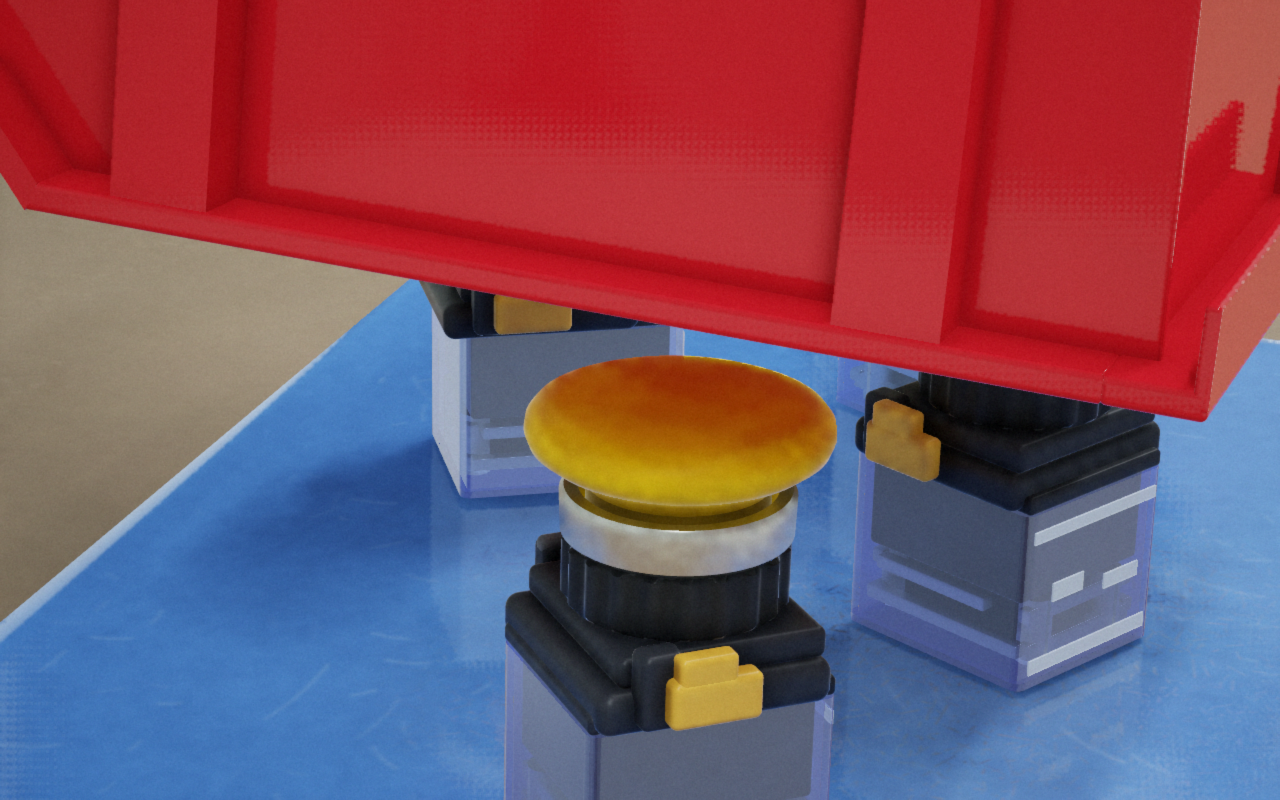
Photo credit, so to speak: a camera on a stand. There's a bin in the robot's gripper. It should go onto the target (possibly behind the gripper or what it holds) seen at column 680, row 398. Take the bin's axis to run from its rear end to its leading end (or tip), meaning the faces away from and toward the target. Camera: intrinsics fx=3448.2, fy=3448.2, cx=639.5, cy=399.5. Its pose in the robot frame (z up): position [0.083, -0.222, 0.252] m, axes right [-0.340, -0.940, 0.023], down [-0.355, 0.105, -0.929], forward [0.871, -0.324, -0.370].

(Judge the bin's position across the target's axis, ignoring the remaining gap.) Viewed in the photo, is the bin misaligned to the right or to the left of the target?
Right
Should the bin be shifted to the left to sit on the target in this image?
Yes
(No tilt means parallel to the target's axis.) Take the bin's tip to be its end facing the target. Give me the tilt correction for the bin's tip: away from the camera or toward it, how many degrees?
Away from the camera, 4.5°
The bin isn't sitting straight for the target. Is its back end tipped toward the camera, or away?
Away
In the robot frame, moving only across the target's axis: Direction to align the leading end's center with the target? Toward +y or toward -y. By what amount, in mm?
+y, 8.0 mm
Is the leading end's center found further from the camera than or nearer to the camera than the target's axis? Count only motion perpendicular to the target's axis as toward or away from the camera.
further
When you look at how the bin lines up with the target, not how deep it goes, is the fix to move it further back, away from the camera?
No
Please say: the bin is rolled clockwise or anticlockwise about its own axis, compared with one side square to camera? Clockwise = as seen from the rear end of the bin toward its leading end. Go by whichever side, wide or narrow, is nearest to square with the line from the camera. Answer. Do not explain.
clockwise
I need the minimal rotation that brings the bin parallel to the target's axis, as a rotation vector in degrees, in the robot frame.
[-5, -3, 0]
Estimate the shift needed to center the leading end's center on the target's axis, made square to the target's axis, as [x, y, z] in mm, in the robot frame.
[-5.6, 8.0, 0.0]
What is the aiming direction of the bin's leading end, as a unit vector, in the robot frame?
[-0.05, 0.09, -0.99]
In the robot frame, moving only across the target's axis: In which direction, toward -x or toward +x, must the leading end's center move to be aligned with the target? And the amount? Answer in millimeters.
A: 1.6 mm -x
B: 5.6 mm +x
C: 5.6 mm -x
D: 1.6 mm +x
C
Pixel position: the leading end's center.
(728, 210)
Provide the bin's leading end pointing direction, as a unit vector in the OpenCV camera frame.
[-0.09, 0.95, 0.30]
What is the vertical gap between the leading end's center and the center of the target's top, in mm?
22.5 mm
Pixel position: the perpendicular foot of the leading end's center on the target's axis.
(685, 230)
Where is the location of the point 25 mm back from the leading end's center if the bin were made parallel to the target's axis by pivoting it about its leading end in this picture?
(735, 19)
